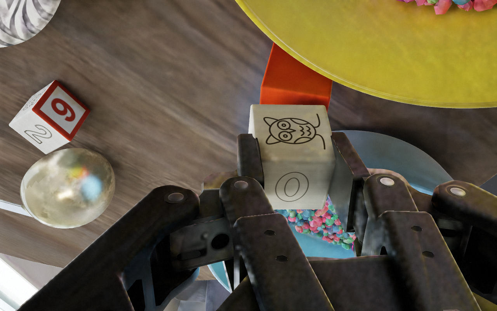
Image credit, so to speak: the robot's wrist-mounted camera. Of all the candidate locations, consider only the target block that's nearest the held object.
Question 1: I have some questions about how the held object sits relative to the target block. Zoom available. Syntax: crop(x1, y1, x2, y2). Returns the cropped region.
crop(170, 40, 360, 230)
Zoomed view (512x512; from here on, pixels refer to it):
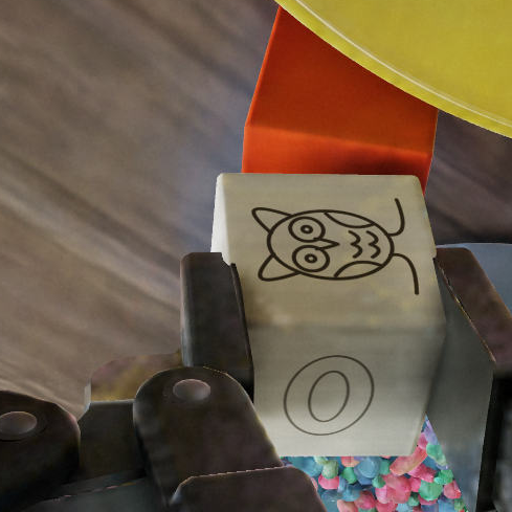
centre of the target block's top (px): (327, 211)
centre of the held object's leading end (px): (307, 243)
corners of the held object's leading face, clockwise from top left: (216, 169), (420, 172), (386, 308), (205, 307)
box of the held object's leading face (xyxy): [205, 169, 420, 308]
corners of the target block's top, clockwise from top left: (243, 125), (434, 154), (404, 288), (234, 260)
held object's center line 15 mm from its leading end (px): (317, 316)
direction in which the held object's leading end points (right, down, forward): [-0.05, -0.75, 0.66]
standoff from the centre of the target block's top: 8.0 mm
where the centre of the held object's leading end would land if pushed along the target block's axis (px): (314, 209)
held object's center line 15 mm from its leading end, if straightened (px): (292, 313)
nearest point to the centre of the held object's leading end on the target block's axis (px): (321, 245)

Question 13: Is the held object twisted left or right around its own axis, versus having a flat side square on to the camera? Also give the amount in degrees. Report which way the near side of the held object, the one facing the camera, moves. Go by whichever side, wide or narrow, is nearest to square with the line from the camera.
12° right

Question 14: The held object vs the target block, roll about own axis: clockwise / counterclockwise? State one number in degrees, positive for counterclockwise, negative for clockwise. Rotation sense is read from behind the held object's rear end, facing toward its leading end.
-1

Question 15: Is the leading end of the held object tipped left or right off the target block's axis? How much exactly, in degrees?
14° left

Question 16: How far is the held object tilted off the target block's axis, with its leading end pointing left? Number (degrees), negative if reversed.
14
